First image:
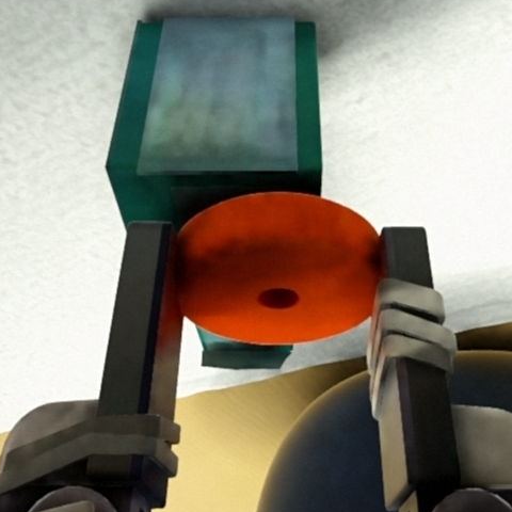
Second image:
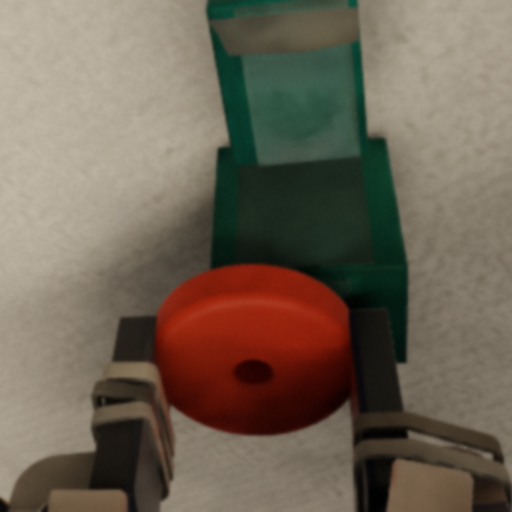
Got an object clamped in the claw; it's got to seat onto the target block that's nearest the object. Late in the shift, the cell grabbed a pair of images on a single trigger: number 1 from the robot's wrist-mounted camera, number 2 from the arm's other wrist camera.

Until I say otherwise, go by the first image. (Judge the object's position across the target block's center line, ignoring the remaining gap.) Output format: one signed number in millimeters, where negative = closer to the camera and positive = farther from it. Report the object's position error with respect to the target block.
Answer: 2.9

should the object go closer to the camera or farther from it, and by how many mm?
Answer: closer to the camera, 2.9 mm

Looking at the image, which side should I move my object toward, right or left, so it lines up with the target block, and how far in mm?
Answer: Left, 10.3 mm

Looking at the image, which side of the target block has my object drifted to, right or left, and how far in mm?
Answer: Right, 10.3 mm

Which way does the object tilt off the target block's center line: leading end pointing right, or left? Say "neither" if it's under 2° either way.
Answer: neither

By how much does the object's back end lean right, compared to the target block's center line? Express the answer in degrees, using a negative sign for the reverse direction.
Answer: 1
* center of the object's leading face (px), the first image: x=278, y=252
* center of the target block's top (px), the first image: x=220, y=219
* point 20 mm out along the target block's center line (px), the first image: x=212, y=323
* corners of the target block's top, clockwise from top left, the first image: x=104, y=170, x=322, y=169, x=317, y=259, x=134, y=260
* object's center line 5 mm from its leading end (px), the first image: x=278, y=277
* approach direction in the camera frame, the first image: [-0.01, -0.77, 0.64]
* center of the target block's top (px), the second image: x=310, y=325
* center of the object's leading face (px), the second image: x=254, y=333
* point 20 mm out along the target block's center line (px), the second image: x=315, y=416
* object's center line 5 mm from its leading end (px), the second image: x=254, y=354
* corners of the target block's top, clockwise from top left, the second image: x=209, y=278, x=407, y=270, x=405, y=369, x=224, y=375
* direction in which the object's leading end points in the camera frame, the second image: [0.07, -0.58, 0.81]
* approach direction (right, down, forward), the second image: [0.06, -0.59, 0.81]
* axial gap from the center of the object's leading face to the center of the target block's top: 4.5 mm
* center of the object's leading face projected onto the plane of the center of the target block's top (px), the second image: x=254, y=314
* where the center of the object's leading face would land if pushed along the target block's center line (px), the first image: x=278, y=230

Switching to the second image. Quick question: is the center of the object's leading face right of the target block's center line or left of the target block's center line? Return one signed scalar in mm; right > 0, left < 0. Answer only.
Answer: -10.2

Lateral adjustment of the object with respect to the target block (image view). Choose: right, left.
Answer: Right
